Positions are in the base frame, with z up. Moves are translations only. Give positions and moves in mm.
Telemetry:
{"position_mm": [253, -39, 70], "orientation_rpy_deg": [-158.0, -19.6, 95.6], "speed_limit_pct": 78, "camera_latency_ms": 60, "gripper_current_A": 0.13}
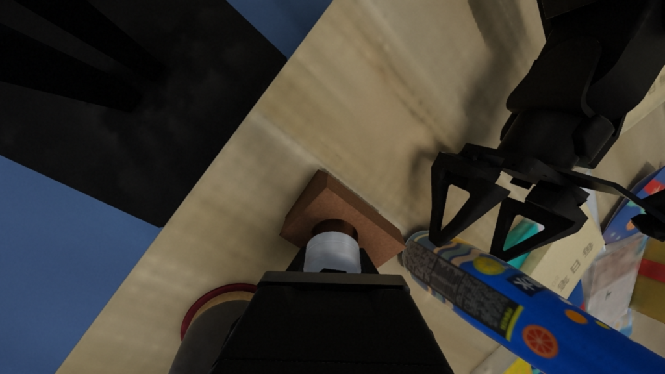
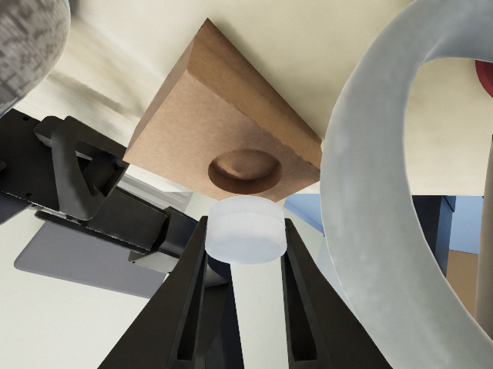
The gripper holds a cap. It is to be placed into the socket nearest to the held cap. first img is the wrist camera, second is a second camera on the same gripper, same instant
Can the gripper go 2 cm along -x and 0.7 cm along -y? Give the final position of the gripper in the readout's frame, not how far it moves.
[233, -46, 70]
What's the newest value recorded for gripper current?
0.13 A
